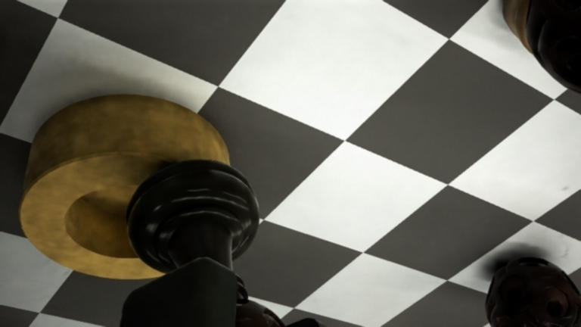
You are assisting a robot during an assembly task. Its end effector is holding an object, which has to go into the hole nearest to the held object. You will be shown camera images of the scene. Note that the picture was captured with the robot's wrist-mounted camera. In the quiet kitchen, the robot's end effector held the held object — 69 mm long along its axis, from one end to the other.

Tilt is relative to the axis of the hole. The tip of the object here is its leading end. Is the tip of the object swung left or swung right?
It's swung left.
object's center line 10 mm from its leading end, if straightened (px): x=191, y=245
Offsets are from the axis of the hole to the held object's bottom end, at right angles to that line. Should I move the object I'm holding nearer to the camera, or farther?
I should move it farther.
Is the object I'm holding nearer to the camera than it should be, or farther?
It's nearer than it should be.
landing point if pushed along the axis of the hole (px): x=190, y=177
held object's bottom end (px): x=190, y=208
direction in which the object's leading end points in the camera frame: [-0.26, -0.59, 0.77]
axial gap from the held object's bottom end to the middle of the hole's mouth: 9.0 mm
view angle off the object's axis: 41°
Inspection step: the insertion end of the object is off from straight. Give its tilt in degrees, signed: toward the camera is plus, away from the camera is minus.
-12°
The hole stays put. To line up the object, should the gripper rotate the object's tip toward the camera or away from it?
Rotate the tip 12° toward the camera.
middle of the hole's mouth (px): x=128, y=224
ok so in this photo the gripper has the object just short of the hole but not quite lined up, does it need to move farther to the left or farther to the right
farther to the left
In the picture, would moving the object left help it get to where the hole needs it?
Yes
